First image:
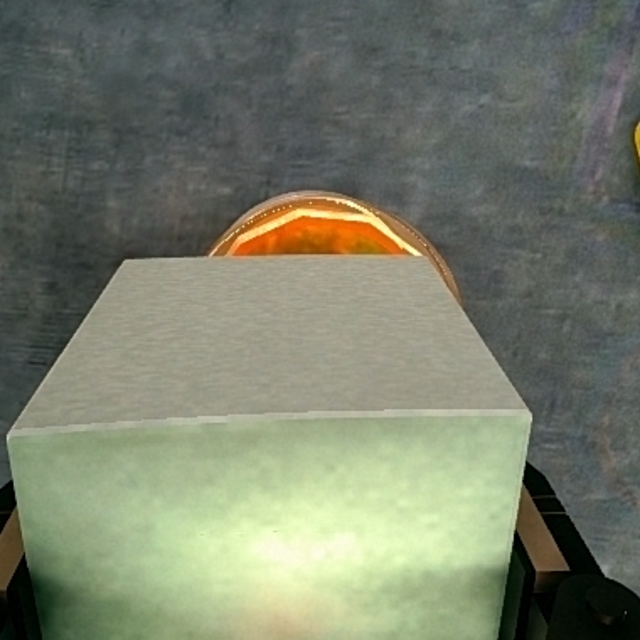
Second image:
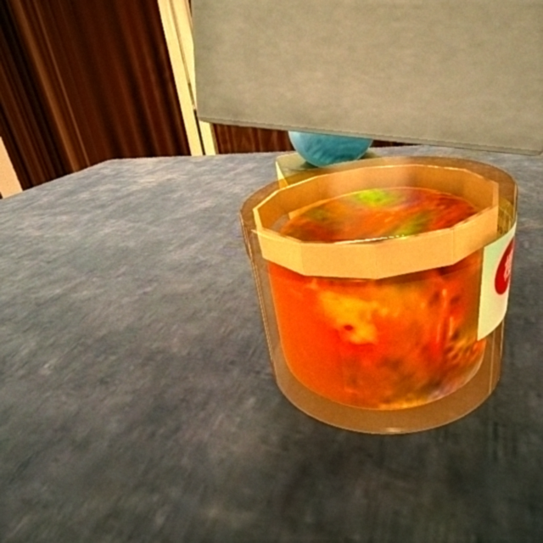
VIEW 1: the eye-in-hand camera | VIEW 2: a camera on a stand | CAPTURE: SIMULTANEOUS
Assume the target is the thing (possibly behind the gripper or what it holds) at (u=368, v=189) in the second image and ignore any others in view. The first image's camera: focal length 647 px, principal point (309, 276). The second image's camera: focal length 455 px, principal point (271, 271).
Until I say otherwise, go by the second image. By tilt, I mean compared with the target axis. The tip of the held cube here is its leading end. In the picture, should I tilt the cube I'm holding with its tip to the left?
No
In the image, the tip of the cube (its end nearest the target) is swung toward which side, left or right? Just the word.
left
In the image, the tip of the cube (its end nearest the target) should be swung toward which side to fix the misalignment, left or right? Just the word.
right
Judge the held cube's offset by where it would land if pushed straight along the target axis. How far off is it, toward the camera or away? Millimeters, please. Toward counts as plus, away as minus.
+13.2 mm
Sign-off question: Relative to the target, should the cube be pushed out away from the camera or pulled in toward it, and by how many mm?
Out away from the camera, 13.2 mm
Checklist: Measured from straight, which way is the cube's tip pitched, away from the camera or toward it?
The tip is pitched 1.7° away from the camera.
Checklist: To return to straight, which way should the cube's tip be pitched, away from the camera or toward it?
The tip should be pitched 1.7° toward the camera.
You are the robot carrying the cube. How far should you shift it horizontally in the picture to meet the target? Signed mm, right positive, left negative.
-2.3 mm
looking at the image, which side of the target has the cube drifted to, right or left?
right
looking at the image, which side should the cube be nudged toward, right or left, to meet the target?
left
